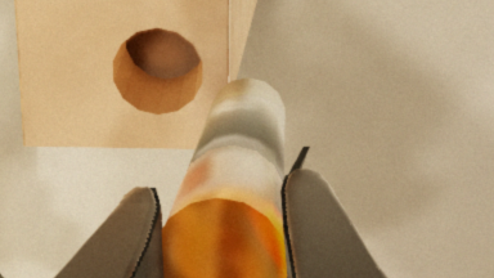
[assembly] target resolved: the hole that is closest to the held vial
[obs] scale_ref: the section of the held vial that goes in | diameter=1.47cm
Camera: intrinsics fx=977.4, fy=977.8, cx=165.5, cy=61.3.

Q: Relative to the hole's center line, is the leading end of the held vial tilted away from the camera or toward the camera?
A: away
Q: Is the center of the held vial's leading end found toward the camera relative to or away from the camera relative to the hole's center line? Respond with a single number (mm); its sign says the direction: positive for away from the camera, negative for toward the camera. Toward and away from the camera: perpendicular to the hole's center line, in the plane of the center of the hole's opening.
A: 5
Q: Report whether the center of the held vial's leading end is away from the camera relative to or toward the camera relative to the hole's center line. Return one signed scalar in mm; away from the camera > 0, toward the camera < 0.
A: 5
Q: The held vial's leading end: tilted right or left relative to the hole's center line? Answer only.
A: right
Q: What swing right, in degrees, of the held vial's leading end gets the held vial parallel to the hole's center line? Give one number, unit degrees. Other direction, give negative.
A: -4
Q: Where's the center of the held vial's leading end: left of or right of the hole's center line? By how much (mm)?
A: right, 19 mm
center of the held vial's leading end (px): [248, 113]
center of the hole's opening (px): [157, 71]
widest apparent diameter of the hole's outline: 91 px
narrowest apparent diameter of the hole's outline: 84 px
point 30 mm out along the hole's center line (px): [142, 128]
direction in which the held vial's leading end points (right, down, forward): [0.12, -0.17, 0.98]
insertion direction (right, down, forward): [0.08, -0.31, 0.95]
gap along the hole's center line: 4 mm
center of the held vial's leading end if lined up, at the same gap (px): [156, 78]
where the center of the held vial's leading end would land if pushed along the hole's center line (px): [247, 106]
